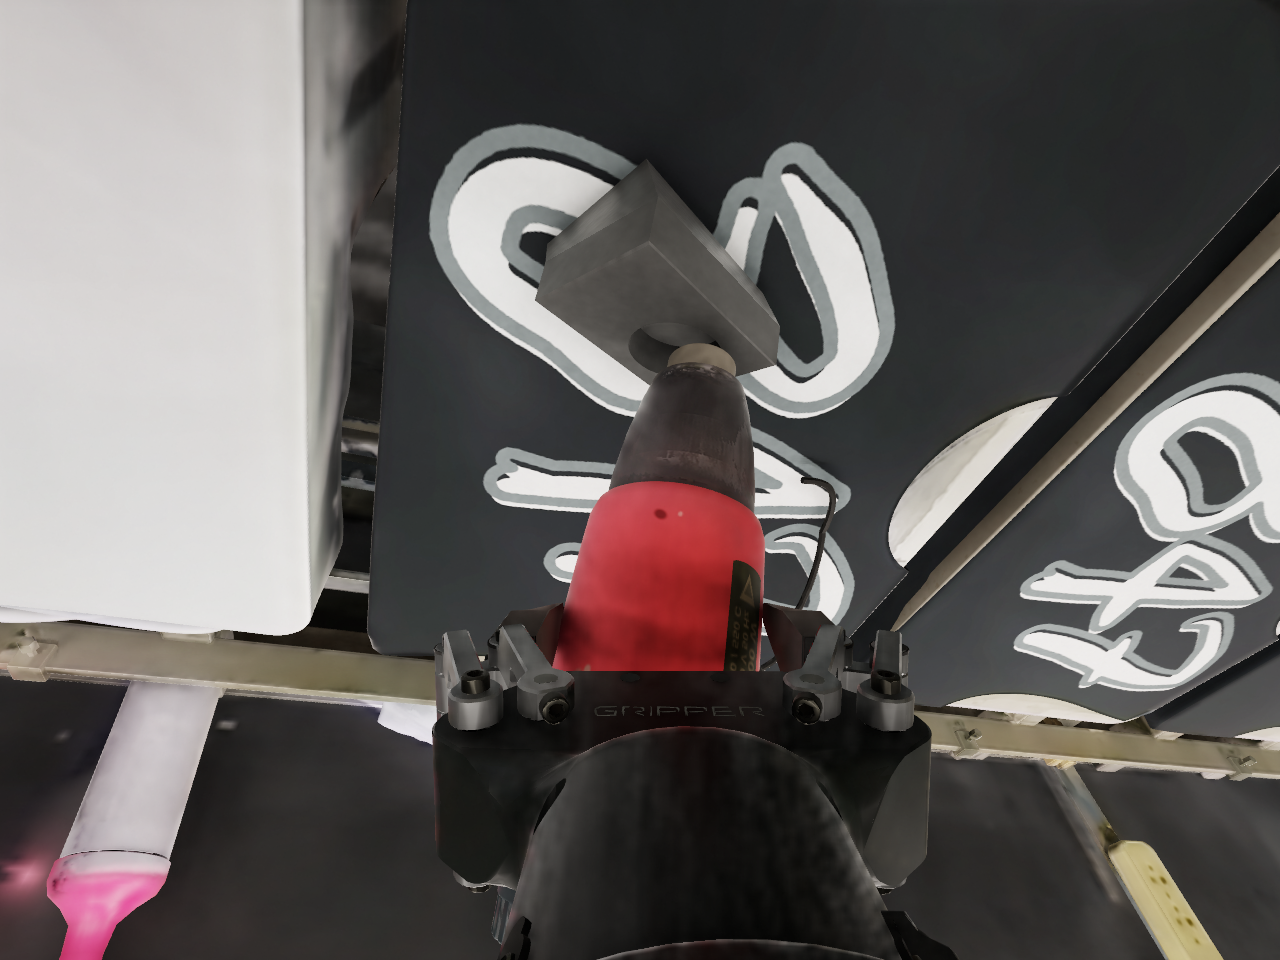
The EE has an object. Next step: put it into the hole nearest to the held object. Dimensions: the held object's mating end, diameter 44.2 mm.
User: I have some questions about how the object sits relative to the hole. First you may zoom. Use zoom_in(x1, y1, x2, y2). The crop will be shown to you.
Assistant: zoom_in(330, 120, 860, 650)
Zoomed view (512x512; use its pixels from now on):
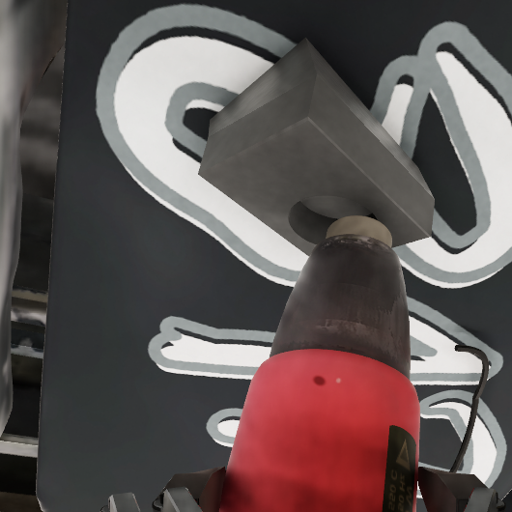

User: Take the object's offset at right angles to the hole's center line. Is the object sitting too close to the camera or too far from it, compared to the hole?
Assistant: Too close

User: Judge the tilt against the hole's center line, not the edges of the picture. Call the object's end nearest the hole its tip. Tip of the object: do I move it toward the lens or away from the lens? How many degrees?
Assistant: Toward the lens, 6.7°

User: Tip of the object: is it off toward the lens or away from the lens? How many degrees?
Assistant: Away from the lens, 6.7°
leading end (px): [359, 236]
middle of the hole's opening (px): [333, 224]
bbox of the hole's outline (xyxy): [288, 195, 378, 249]
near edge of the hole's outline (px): [336, 196]
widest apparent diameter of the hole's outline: 92 px
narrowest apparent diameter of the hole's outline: 52 px
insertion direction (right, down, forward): [0.17, -0.92, 0.37]
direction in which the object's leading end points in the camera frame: [0.17, -0.87, 0.47]
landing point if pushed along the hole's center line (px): [362, 219]
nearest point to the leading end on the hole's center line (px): [330, 241]
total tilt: 6.8°
